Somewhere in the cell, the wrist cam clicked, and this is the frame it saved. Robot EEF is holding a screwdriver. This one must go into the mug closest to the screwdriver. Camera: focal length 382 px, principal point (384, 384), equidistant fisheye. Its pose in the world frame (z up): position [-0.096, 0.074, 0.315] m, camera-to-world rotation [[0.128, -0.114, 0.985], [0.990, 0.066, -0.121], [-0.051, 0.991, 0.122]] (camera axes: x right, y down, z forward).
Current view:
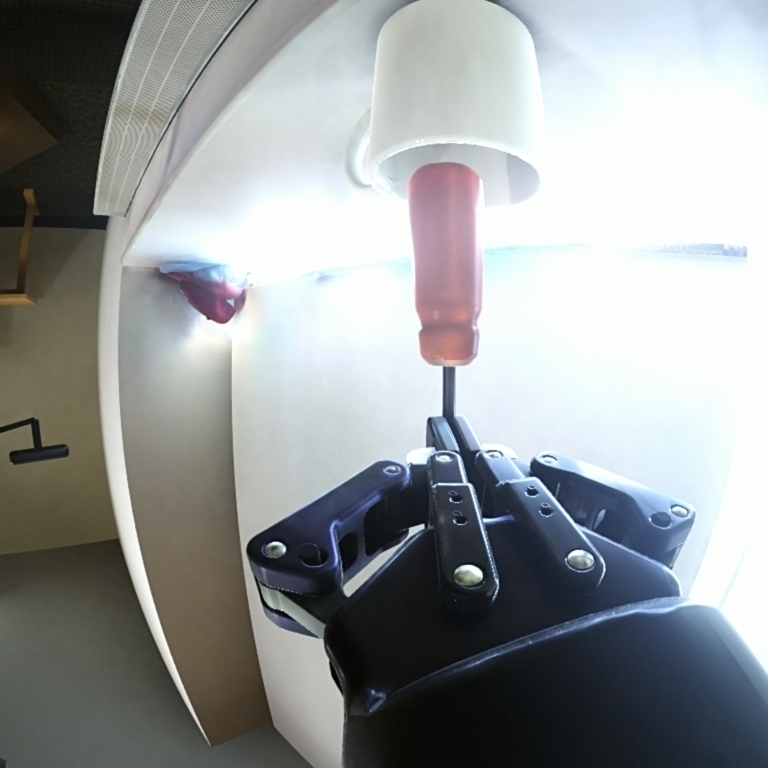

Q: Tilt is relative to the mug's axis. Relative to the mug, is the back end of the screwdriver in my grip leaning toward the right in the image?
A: Yes

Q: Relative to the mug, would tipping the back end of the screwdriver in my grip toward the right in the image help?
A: No

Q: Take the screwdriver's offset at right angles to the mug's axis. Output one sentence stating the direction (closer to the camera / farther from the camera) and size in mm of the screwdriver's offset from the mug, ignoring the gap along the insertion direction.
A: The screwdriver is 20 mm closer to the camera.

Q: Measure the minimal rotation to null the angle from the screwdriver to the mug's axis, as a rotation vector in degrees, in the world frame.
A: [4, -1, 0]

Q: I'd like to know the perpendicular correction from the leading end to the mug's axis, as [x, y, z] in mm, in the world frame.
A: [19.9, 7.3, 0.0]

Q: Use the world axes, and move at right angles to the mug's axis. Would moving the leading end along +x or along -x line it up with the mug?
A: +x

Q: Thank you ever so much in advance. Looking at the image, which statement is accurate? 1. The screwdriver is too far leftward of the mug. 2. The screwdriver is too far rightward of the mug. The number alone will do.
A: 1

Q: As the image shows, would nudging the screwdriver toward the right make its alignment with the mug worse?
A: No

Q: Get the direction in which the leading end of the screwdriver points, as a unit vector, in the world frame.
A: [-0.01, -0.07, -1.00]

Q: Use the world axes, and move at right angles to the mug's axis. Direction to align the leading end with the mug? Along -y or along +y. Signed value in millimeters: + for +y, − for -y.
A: 7

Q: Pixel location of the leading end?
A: (444, 174)

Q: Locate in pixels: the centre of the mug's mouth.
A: (457, 182)

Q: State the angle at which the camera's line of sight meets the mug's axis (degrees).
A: 66°

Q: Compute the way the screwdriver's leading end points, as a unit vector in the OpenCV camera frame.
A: [-0.02, -0.99, -0.12]

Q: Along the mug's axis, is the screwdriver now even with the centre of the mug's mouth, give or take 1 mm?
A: no

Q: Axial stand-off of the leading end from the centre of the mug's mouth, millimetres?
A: 5 mm

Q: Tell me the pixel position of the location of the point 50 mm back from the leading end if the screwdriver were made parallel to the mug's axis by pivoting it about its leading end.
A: (440, 280)

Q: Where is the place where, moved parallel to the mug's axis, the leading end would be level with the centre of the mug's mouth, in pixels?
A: (444, 165)
